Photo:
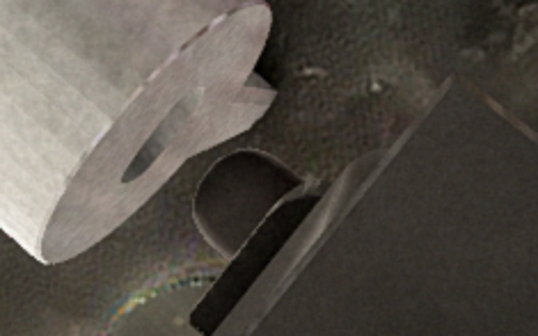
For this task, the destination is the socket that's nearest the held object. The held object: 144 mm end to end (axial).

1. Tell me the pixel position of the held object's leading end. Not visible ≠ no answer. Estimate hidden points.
(210, 171)
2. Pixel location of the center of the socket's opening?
(163, 135)
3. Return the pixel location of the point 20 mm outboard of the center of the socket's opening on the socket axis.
(250, 208)
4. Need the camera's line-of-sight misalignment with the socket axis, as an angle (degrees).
77
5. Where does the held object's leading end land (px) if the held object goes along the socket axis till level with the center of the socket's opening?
(169, 137)
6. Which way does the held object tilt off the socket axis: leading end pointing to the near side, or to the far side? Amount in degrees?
1° to the far side
